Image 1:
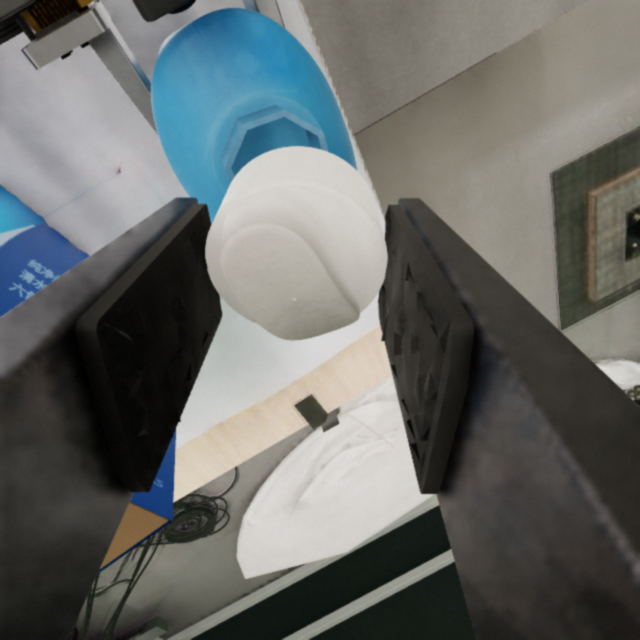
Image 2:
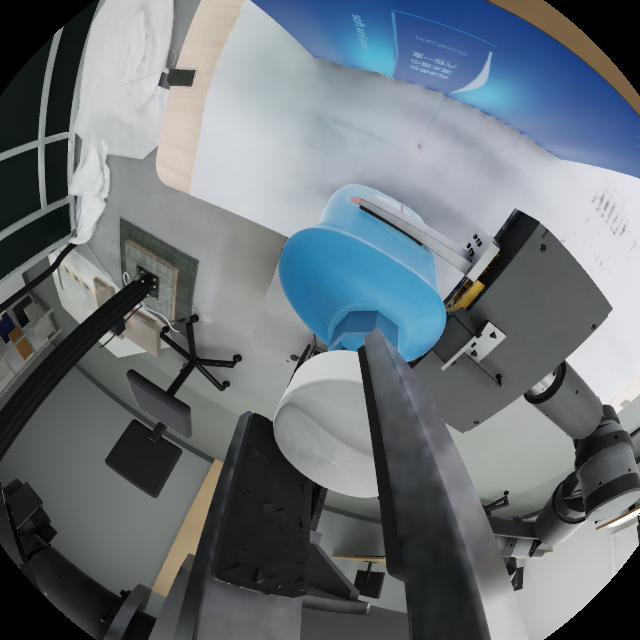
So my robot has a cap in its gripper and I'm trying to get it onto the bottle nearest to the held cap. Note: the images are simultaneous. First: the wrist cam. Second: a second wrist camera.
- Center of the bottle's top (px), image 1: [281, 170]
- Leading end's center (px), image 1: [300, 224]
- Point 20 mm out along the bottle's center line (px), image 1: [300, 192]
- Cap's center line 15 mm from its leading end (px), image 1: [296, 266]
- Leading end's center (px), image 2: [343, 399]
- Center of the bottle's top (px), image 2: [363, 359]
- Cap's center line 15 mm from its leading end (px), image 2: [337, 434]
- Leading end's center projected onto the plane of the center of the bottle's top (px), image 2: [355, 347]
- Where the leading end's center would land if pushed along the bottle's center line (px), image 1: [279, 195]
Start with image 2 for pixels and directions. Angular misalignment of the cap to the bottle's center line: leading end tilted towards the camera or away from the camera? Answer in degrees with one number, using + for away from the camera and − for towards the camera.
18.3
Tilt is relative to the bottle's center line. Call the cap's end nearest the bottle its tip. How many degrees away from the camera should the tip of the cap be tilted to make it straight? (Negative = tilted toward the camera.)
-18.3°
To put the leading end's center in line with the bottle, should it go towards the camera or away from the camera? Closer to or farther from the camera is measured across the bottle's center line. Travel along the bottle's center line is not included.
Away
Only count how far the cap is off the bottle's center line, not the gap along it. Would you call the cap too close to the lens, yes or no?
Yes
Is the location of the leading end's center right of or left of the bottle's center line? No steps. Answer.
Left
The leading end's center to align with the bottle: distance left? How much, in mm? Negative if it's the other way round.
-3.6
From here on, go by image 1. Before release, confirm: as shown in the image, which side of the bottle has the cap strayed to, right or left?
Left
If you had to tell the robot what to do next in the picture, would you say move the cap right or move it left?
I'd say move it right.
